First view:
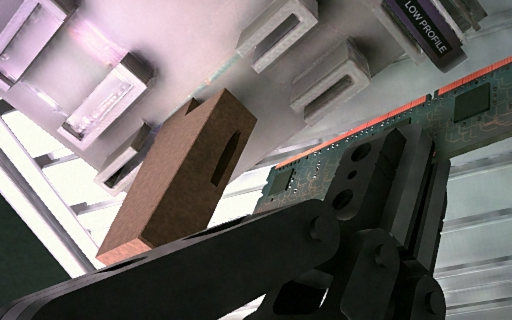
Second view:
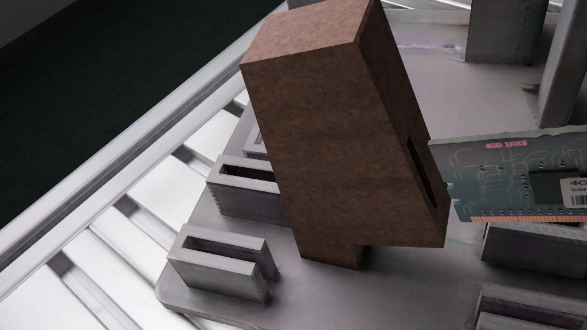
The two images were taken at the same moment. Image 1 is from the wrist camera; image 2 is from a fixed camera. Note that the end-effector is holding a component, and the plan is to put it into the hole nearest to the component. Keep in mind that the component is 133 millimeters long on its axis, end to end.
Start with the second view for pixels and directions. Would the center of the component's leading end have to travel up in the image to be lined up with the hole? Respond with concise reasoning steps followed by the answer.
Leading end at (445, 184), hole at (423, 175)
Gap along the axis ≈ 11.8 mm
Pushed straight in, it lands at (399, 185)
Its miss has a component of 9.1 px down in the image
Scale that way ≈ 3.62 px/mm
Offset = 9.1 / 3.62 = 2.5 mm
Answer: Yes

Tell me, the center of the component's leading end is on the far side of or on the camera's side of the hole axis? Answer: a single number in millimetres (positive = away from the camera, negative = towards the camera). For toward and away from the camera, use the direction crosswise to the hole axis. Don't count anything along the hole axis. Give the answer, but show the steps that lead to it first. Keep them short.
The second view: leading end at (445, 184), hole at (423, 175)
The first view: leading end at (260, 196), hole at (226, 155)
Let g be the gap along the axis, d the offset away from the second view's camera, and s the offset downward in the second view
s ≈ 2.5 mm
In the second view it looks 5.2 mm out along the axis: 0.96 g + 0.29 d = 5.2
In the first view it looks 20.1 mm across the axis (down is positive): -0.91 d + 0.42 s = 20.1
Solving: g = 11.7 mm, d = -20.9 mm
Answer: -20.9

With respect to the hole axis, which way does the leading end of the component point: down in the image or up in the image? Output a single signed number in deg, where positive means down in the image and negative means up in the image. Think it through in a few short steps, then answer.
Leading end at (445, 184)
20 mm back along its center line: (536, 180)
If it were straight, that would be at (536, 181)
The difference has a component of 1.8 px up in the image
At about 4.49 px/mm, that's 1.8 / 4.49 = 0.4 mm
Its back end leans asin(0.4 / 20) = 1° that way, so its leading end points down in the image
Answer: 1
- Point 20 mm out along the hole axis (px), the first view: (259, 137)
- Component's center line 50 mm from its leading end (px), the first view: (365, 152)
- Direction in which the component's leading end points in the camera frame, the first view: [-0.65, 0.33, 0.68]
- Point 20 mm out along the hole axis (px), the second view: (495, 173)
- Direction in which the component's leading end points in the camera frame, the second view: [-0.84, 0.07, 0.54]
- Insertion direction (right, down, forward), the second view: [-0.85, 0.05, 0.53]
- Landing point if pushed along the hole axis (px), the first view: (241, 204)

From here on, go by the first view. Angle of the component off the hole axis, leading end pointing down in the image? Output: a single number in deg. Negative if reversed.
-1

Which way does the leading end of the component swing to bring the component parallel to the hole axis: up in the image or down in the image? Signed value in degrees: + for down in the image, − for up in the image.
1

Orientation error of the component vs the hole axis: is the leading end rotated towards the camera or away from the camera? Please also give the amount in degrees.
Away, 1°
